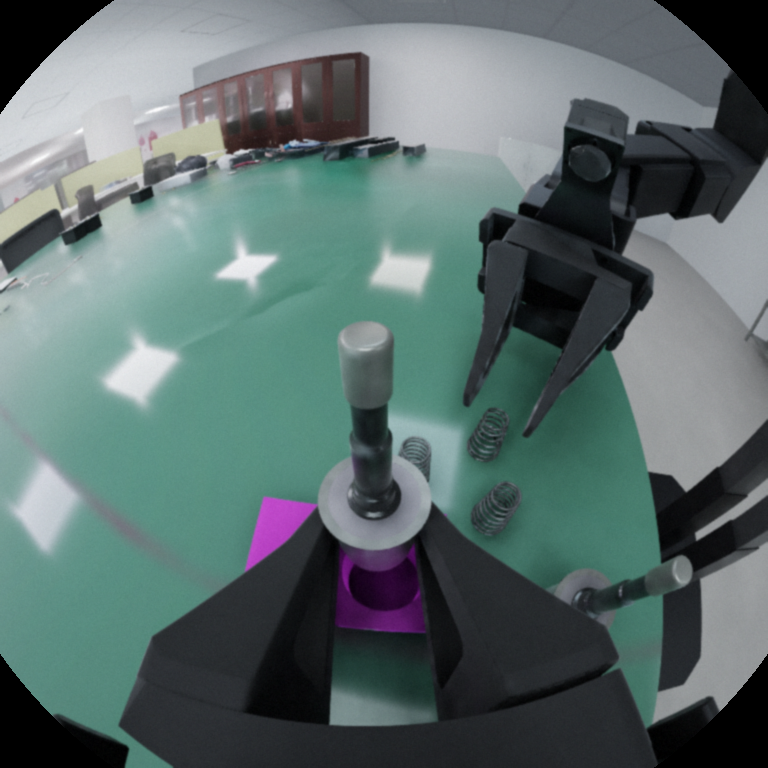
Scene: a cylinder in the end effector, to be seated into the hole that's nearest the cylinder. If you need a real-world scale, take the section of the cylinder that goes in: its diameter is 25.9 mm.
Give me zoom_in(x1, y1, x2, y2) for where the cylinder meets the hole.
zoom_in(200, 290, 590, 680)
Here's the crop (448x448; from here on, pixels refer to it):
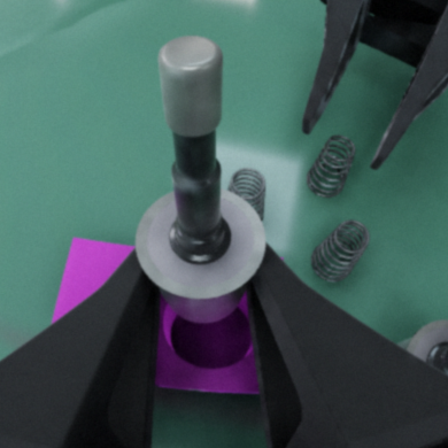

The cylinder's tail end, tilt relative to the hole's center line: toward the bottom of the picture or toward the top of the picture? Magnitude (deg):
Up, 5 degrees

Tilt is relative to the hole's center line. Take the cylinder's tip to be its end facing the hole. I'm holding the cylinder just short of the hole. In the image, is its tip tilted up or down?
Down

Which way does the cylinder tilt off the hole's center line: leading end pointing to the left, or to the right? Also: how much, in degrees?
Right, 1 degree

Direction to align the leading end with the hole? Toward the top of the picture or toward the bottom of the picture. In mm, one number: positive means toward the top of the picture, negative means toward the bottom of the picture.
-11.0

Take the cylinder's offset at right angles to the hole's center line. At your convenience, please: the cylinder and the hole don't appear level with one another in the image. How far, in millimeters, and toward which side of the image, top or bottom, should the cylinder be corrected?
Toward the bottom, 11.0 mm

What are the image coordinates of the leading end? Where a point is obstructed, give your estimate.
(203, 286)

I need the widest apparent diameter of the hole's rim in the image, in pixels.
99 px

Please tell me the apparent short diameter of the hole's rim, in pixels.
91 px

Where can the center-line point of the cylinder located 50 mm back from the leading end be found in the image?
(197, 195)

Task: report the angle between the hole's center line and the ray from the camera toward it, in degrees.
11 degrees

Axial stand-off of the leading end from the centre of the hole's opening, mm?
Can't tell exactly from nearly end-on: roughly 0 to 10 mm. A look from the side would settle it.

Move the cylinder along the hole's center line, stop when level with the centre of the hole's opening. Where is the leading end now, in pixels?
(203, 288)

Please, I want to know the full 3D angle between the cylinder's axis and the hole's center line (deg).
5 degrees
